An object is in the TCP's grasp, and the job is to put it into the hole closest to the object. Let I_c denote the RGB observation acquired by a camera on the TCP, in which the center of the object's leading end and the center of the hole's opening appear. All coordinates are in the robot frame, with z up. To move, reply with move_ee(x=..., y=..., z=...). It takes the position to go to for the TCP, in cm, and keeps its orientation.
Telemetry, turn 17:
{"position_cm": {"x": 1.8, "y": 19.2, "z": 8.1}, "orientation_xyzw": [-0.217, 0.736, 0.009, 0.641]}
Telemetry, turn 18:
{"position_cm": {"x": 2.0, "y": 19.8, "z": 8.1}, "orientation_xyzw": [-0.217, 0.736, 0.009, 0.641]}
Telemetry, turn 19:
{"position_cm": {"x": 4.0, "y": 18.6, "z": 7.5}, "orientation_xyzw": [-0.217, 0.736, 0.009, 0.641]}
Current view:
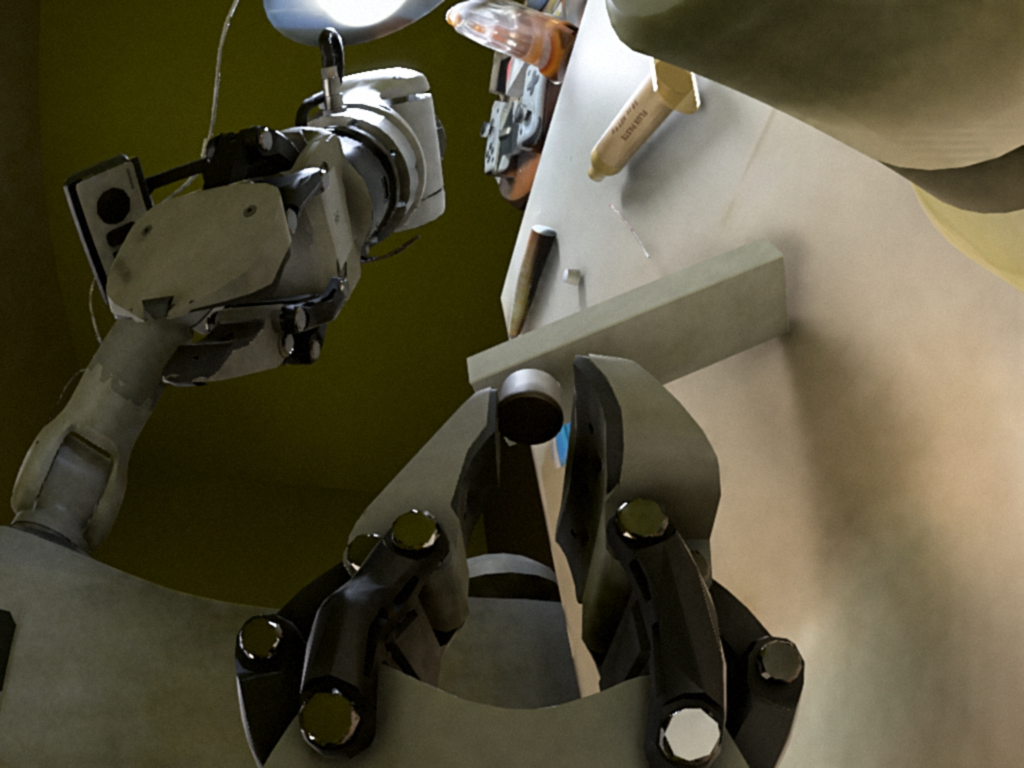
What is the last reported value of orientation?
[-0.217, 0.736, 0.009, 0.641]
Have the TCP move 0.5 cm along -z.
move_ee(x=4.0, y=18.6, z=7.0)
